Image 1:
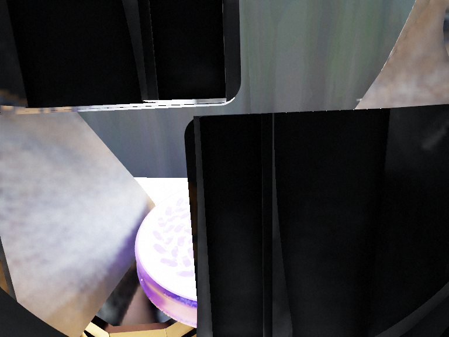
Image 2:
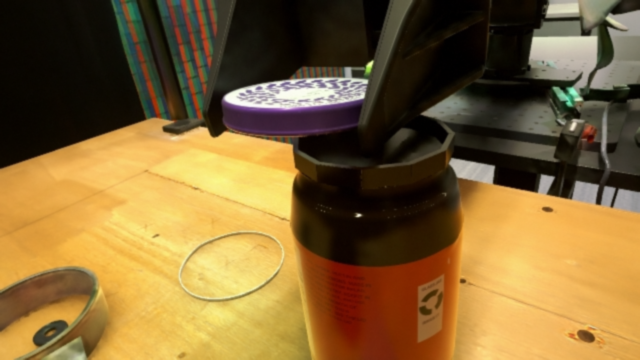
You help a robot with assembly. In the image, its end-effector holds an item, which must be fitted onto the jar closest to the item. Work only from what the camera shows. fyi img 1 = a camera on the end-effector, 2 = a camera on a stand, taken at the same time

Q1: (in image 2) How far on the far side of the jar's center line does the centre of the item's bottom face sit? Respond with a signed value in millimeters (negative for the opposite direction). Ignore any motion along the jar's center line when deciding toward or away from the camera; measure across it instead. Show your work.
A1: Image 2: lower end at (306, 113), jar at (370, 134)
Image 1: lower end at (227, 241), jar at (158, 256)
Let g be the gap along the axis, d the offset away from image 2's camera, and s the offset to the right in image 2
s ≈ -24.1 mm
In image 2 it looks 10.0 mm out along the axis: 0.94 g + 0.35 d + 0.03 s = 10.0
In image 1 it looks -1.3 mm out along the axis: 0.77 g - 0.63 d - 0.09 s = -1.3
Solving: g = 6.4 mm, d = 13.4 mm
Final answer: +13.4
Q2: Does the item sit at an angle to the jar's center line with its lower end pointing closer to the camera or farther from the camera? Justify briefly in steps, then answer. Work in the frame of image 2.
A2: If it were straight, the item would be seen about 73° from end-on
It's seen about 77° from end-on
Its upper end leans 77 - 73 = 4° farther from the camera, so its lower end points closer to the camera
Final answer: Closer
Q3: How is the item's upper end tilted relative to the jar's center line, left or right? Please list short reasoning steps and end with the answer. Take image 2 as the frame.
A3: Lower end at (306, 113)
10 mm back along its center line: (304, 88)
If it were straight, that would be at (303, 88)
The difference has a component of 0.9 px right
At about 2.52 px/mm, that's 0.9 / 2.52 = 0.4 mm
Its upper end leans asin(0.4 / 10) = 2° that way, so its lower end points left
Final answer: Right
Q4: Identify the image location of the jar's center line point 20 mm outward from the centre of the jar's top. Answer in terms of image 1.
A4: (151, 213)
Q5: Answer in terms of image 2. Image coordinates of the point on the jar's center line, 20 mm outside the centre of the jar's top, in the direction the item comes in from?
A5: (367, 81)
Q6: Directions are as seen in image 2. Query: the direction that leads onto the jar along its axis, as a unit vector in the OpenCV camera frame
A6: [0.10, 0.89, 0.45]
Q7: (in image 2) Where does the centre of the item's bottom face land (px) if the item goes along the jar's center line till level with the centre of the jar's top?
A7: (308, 128)
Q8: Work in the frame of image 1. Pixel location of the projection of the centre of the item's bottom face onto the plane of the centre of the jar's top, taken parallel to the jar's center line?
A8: (227, 254)
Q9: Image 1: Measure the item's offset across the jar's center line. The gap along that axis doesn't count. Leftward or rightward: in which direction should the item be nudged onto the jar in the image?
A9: Leftward
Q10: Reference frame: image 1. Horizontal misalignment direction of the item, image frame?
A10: right
